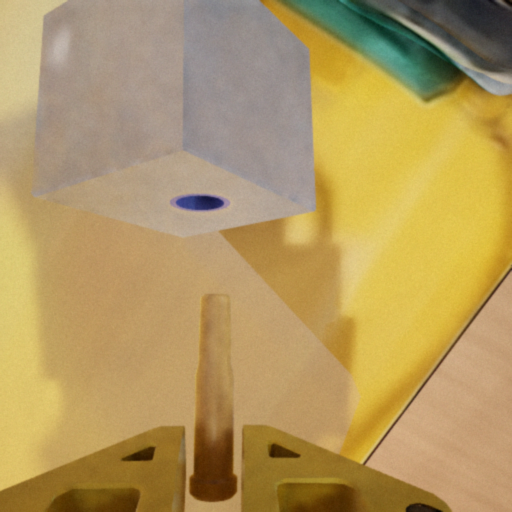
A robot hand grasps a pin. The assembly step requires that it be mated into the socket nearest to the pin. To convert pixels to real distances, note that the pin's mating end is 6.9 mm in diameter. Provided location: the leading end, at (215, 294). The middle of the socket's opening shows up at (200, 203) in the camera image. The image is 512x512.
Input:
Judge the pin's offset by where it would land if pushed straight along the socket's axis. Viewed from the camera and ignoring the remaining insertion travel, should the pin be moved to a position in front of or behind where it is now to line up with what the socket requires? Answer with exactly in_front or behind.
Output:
behind
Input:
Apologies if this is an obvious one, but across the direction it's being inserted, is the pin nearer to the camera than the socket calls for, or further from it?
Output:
nearer
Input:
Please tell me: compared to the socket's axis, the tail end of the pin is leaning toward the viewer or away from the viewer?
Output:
Away
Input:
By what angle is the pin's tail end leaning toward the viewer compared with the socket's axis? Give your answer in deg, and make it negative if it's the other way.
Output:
-5
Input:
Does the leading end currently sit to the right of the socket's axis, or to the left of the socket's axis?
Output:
Right
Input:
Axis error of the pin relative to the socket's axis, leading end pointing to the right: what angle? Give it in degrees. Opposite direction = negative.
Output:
1
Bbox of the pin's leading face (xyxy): [200, 293, 231, 295]
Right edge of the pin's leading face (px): (231, 294)
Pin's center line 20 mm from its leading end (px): (214, 406)
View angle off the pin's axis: 87 deg
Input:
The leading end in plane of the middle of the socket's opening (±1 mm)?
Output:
No
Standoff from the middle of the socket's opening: 19.3 mm
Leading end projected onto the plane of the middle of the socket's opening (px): (215, 193)
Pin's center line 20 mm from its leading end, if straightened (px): (216, 407)
